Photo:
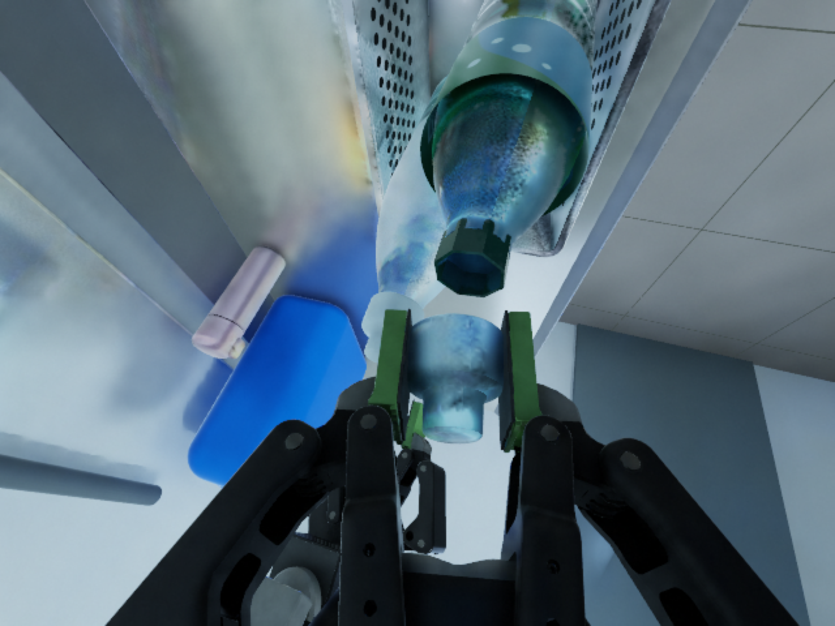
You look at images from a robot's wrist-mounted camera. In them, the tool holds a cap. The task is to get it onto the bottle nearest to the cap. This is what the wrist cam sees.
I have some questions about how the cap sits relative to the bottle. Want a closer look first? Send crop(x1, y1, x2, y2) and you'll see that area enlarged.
crop(310, 220, 610, 520)
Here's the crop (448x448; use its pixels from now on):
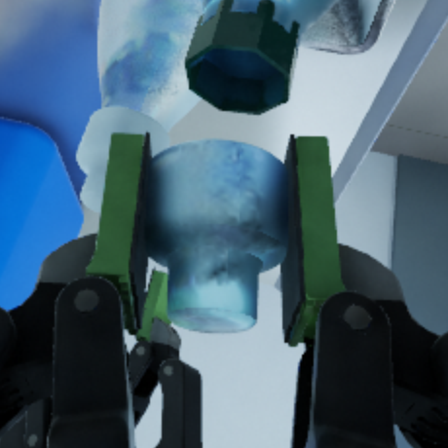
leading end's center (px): (216, 174)
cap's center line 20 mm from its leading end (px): (213, 252)
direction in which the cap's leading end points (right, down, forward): [0.09, -0.84, 0.53]
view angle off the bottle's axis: 52°
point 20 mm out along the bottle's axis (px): (220, 144)
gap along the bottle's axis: 26 mm
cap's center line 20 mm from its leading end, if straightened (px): (196, 249)
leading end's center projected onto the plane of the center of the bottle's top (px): (237, 91)
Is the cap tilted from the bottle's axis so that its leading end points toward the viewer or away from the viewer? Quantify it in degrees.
1° away
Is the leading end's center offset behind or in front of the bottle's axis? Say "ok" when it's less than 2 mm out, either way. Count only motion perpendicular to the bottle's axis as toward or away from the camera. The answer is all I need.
behind
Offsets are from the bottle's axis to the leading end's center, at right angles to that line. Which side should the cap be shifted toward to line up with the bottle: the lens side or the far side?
the lens side
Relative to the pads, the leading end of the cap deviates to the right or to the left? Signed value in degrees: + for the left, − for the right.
-1
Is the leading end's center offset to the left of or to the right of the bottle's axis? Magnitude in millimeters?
1 mm right
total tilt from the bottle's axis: 11°
